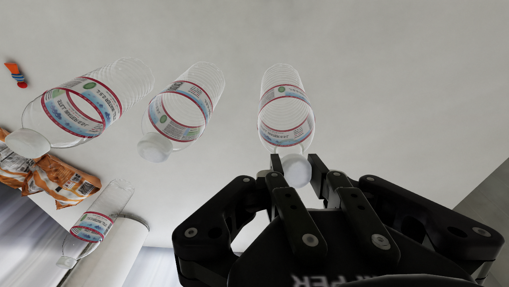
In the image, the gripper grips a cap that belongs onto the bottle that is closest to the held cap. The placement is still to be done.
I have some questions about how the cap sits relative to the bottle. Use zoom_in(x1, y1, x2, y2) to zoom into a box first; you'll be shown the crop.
zoom_in(270, 110, 370, 210)
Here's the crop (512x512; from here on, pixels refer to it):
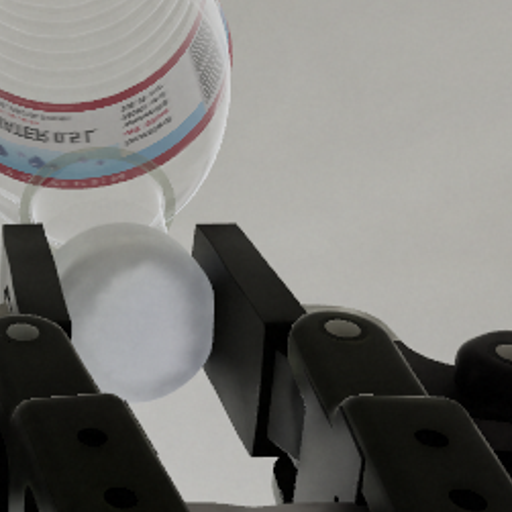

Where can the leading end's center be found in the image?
[119, 302]

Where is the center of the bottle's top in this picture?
[102, 249]

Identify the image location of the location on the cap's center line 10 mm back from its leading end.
[130, 321]

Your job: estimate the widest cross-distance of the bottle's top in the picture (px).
133

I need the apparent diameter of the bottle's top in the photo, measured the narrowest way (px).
97

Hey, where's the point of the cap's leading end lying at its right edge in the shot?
[203, 289]

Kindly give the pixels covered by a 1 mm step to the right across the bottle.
5.9

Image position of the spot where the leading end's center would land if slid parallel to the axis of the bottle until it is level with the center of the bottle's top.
[114, 272]

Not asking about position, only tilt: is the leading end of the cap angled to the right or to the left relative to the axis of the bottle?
left

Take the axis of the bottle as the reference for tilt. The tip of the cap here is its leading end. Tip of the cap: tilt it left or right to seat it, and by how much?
Right by 8°

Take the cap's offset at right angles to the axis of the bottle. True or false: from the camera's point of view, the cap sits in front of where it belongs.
False

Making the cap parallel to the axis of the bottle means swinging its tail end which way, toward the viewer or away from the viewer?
away

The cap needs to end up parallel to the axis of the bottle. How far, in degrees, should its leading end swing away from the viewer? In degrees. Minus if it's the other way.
-27

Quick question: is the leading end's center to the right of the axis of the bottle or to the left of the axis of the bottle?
right

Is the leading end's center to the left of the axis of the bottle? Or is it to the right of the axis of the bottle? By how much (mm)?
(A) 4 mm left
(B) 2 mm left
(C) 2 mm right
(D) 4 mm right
C
